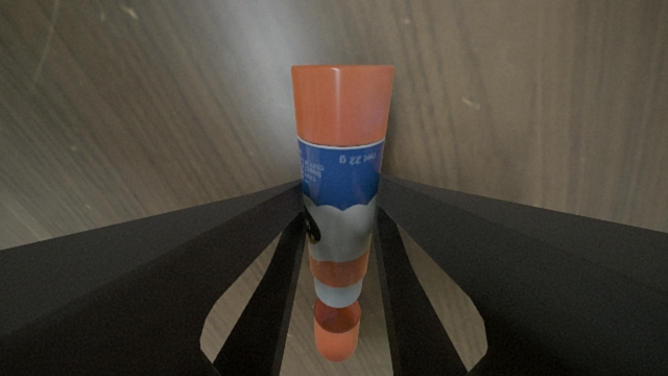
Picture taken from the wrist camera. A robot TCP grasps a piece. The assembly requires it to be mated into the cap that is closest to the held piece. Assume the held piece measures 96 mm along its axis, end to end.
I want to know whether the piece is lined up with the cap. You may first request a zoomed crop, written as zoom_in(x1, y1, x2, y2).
zoom_in(140, 56, 460, 376)
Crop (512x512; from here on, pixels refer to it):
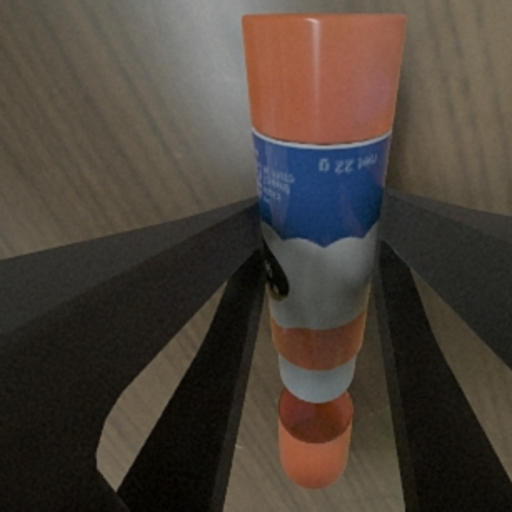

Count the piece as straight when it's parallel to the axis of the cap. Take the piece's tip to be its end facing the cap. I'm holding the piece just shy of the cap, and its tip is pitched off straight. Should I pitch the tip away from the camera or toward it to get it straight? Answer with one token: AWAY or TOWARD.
TOWARD

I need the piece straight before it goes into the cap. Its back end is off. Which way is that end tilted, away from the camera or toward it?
Toward the camera.

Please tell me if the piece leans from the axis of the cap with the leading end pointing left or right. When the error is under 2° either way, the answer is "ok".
ok

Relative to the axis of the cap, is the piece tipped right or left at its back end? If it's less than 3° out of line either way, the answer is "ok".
ok

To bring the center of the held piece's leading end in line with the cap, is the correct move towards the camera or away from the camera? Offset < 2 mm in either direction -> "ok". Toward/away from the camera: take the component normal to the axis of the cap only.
away

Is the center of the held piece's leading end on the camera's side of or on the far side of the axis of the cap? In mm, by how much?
camera's side, 3.4 mm
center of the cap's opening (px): (315, 404)
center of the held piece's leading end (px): (316, 363)
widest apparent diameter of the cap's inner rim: 70 px
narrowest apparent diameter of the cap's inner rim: 66 px
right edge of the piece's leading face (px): (354, 365)
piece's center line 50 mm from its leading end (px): (319, 241)
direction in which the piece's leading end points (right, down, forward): [0.00, 0.85, 0.53]
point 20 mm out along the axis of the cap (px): (316, 362)
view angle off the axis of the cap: 37°
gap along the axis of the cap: 22.9 mm
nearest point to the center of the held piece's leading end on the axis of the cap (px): (316, 355)
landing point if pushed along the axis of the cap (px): (315, 413)
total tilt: 11°
